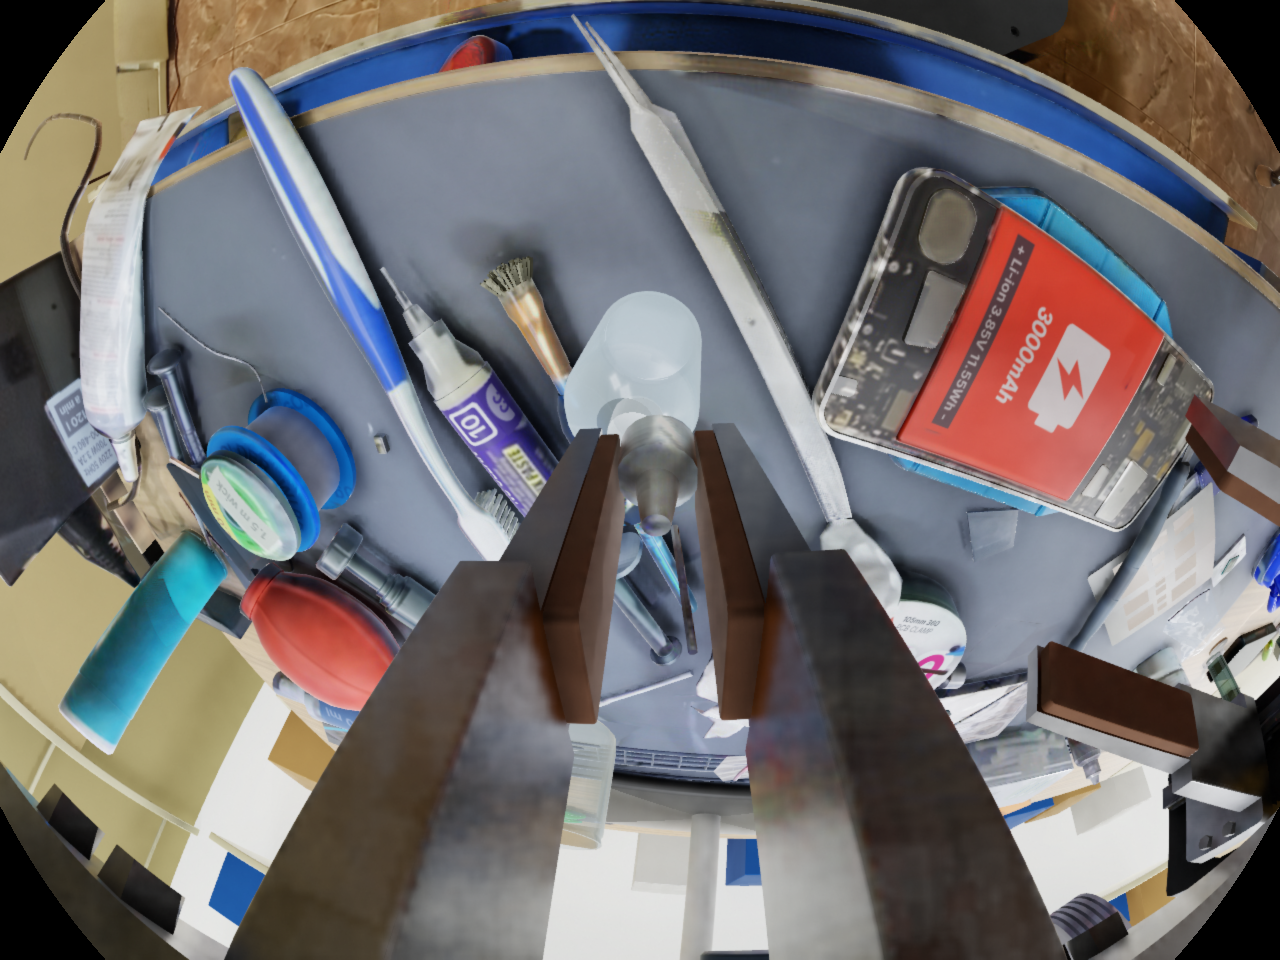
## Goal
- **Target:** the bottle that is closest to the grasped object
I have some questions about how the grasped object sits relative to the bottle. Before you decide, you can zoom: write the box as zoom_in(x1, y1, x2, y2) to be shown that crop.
zoom_in(570, 360, 800, 590)
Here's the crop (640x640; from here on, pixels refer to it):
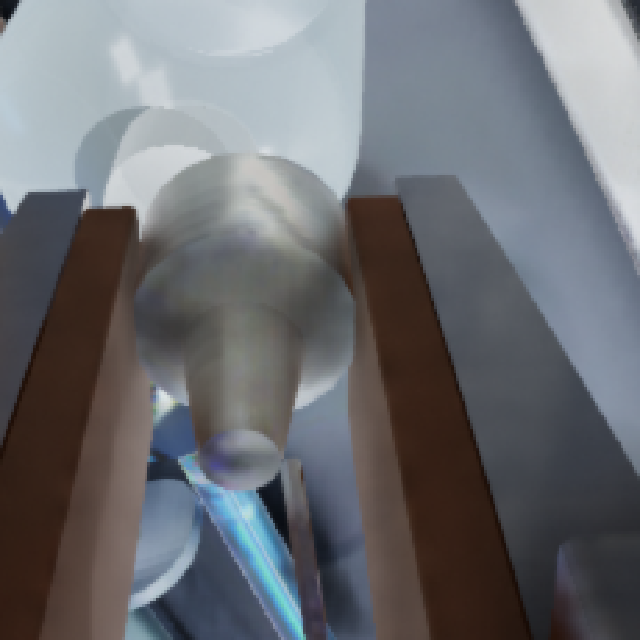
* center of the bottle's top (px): [178, 211]
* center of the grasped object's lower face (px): [246, 244]
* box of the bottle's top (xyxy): [102, 145, 254, 274]
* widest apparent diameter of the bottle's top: 151 px
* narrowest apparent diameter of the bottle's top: 126 px
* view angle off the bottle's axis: 32.6°
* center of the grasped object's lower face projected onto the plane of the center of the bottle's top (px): [250, 215]

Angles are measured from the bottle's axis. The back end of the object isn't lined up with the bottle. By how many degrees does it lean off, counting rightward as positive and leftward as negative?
+3.4°

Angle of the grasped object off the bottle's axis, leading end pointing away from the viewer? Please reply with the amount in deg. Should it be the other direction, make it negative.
1.0

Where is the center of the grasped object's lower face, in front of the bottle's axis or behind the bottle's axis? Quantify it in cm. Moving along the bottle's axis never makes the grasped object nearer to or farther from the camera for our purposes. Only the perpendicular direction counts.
in front, 0.07 cm

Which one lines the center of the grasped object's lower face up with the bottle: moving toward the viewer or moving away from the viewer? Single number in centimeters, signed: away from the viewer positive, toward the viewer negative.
0.07
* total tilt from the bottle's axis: 3.6°
